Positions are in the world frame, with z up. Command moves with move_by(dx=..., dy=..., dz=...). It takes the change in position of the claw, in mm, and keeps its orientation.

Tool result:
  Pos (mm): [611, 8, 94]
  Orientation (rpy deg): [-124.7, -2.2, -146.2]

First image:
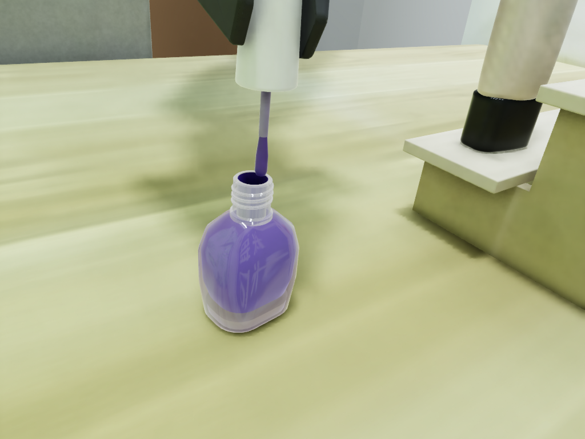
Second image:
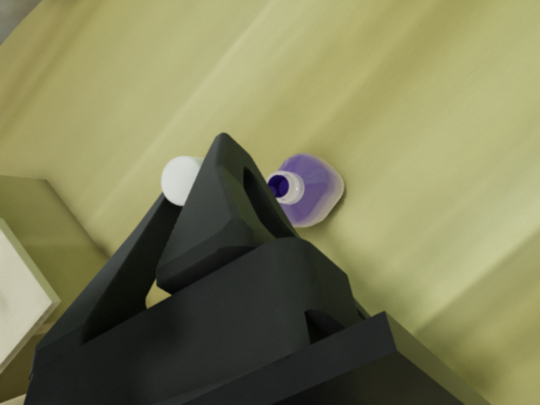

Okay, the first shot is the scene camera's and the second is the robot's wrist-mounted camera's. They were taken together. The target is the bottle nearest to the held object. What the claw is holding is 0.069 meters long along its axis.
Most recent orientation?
[-124.7, -2.2, -146.2]
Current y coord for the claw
8 mm
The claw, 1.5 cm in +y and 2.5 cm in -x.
move_by(dx=-25, dy=15, dz=0)
